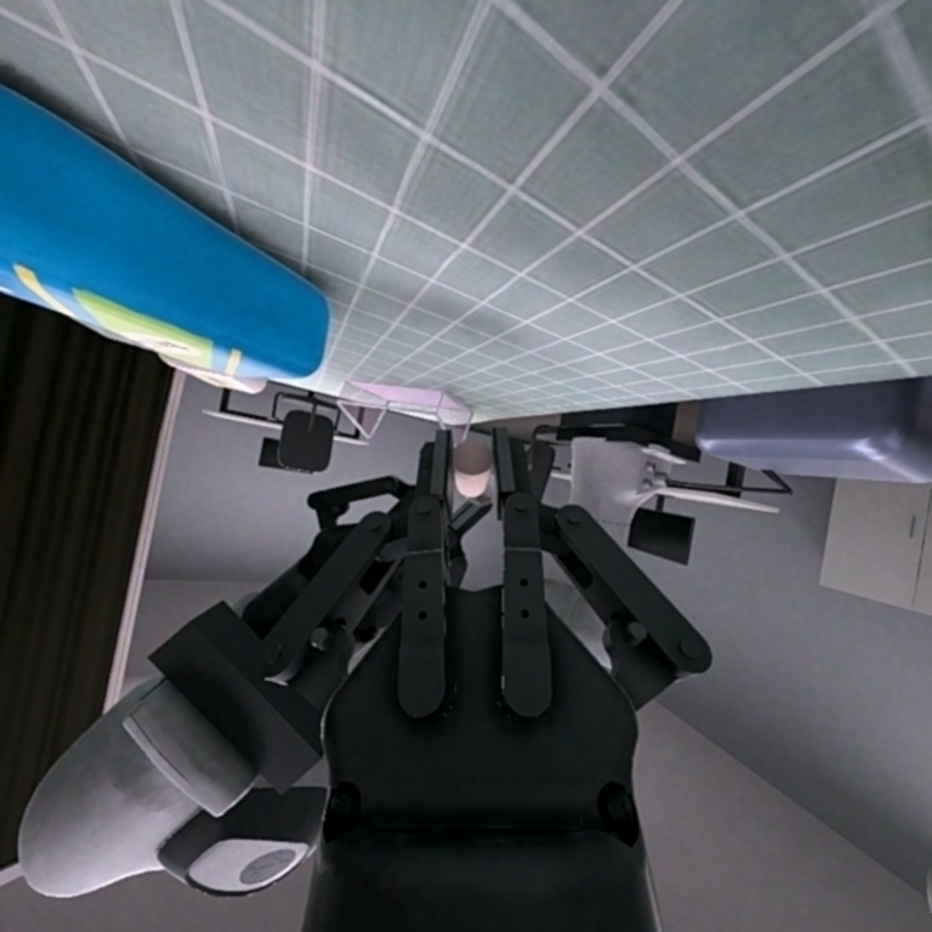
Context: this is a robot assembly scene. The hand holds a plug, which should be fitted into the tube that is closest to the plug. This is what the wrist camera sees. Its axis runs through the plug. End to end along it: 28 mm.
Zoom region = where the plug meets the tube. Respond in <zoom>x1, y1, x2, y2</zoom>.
<zoom>410, 430, 540, 560</zoom>
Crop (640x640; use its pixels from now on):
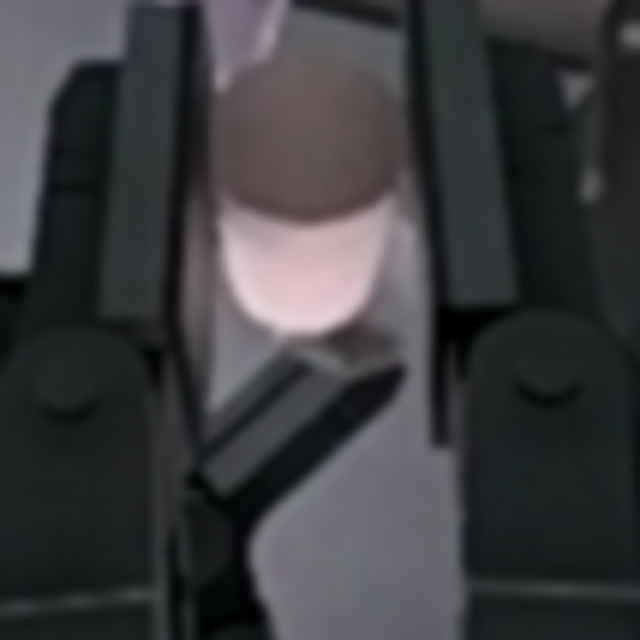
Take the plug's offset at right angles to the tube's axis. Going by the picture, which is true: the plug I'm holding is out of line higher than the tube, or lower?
higher
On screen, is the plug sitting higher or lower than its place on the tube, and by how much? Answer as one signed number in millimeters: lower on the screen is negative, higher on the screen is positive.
+2 mm
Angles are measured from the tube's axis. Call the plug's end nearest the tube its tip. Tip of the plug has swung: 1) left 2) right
2
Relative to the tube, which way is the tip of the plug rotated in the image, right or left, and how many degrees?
Right, 4 degrees
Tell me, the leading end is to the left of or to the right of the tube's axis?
Left
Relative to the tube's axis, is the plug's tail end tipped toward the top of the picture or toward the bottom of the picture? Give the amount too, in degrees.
31° up
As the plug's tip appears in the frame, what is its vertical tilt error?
Tip tilted down
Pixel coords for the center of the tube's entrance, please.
[352, 287]
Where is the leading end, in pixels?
[301, 269]
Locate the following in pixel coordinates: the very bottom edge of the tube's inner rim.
[352, 363]
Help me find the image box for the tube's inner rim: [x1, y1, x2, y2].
[276, 211, 427, 363]
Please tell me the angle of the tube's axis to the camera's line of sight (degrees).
8
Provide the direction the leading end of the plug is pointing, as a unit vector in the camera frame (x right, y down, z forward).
[0.00, 0.51, 0.86]
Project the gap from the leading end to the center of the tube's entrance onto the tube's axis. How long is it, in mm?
Can't tell exactly when looking along the axis: about 0 to 12 mm. A look from the side would settle it.
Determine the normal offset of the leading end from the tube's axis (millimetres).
7
